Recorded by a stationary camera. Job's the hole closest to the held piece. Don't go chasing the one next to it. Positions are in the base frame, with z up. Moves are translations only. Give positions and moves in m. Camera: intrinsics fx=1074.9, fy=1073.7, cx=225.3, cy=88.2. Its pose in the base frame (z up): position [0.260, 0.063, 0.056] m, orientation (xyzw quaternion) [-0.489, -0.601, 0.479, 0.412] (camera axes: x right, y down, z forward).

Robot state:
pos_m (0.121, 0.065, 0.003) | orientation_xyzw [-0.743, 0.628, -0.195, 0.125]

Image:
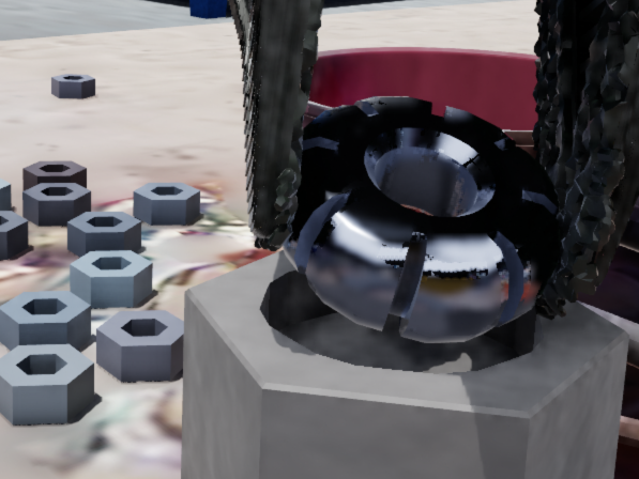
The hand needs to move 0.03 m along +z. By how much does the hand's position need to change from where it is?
(0.000, 0.000, 0.030)
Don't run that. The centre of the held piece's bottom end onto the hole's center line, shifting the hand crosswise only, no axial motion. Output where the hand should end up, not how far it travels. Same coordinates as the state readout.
(0.121, 0.065, 0.003)
